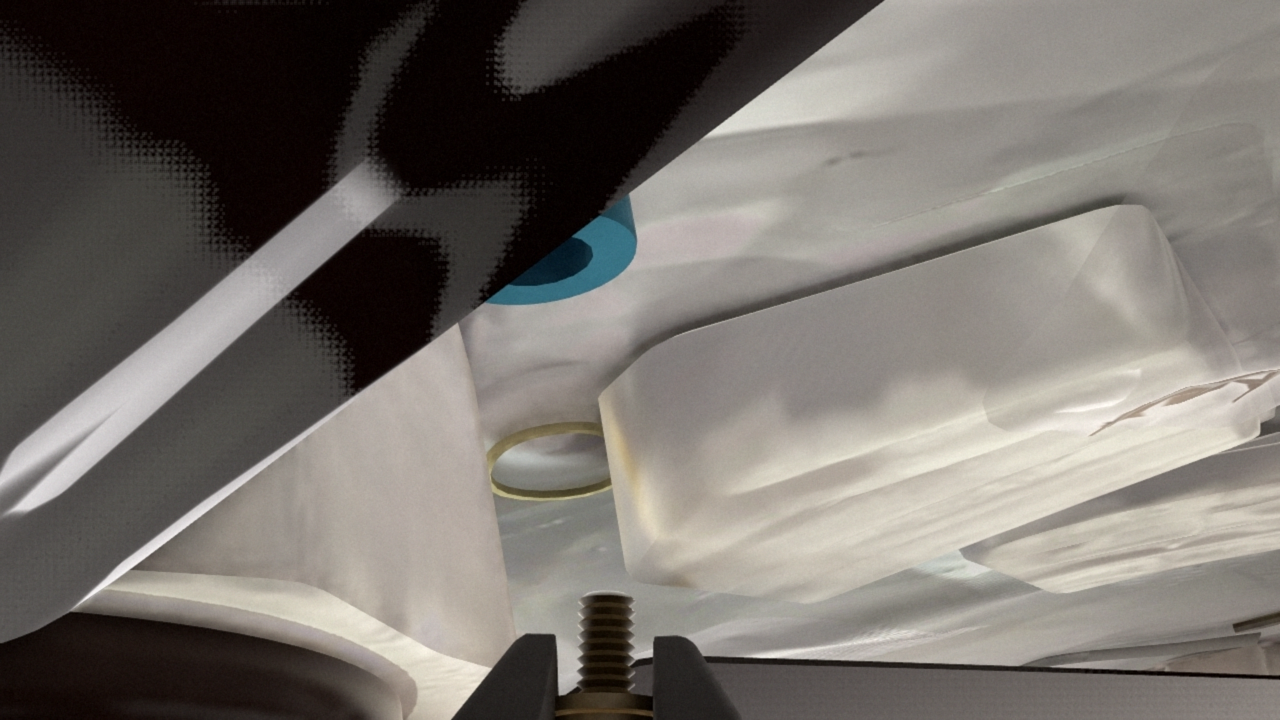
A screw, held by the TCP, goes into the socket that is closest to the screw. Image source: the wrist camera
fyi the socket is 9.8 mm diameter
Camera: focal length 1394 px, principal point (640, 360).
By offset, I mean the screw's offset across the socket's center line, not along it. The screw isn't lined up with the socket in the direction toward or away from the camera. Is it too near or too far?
Too far

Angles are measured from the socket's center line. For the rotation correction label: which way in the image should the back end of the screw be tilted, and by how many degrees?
Right, 9.6°

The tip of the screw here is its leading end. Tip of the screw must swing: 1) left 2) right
1

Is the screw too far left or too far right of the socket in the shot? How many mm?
Right, 1.4 mm

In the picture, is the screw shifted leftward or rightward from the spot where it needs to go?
It's shifted rightward.
